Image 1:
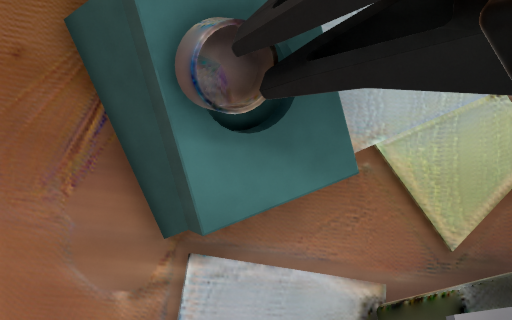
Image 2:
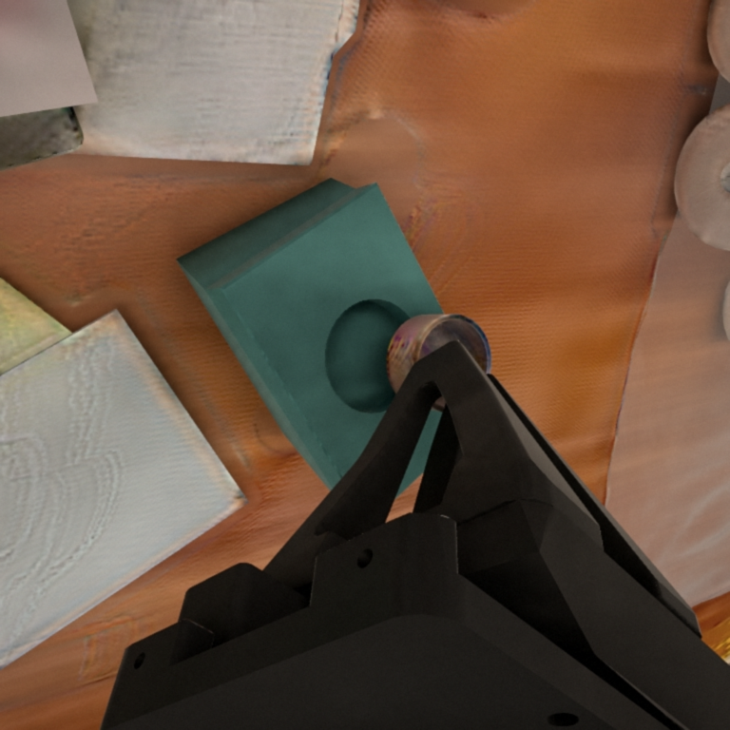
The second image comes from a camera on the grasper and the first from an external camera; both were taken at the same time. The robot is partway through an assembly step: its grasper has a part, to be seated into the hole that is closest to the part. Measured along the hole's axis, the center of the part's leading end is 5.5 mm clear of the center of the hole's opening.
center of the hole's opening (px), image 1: (249, 79)
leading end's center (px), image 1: (218, 63)
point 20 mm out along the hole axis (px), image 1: (278, 85)
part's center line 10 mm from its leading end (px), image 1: (231, 66)
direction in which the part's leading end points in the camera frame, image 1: [-0.41, -0.13, 0.90]
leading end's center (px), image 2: (425, 361)
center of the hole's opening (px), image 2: (375, 356)
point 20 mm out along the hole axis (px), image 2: (417, 359)
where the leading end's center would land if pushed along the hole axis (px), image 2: (414, 360)
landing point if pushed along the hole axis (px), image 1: (210, 62)
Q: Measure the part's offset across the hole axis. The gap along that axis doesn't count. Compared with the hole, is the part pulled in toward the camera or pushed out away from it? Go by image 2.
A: Pushed out
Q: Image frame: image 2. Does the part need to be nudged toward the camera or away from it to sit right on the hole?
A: Toward it
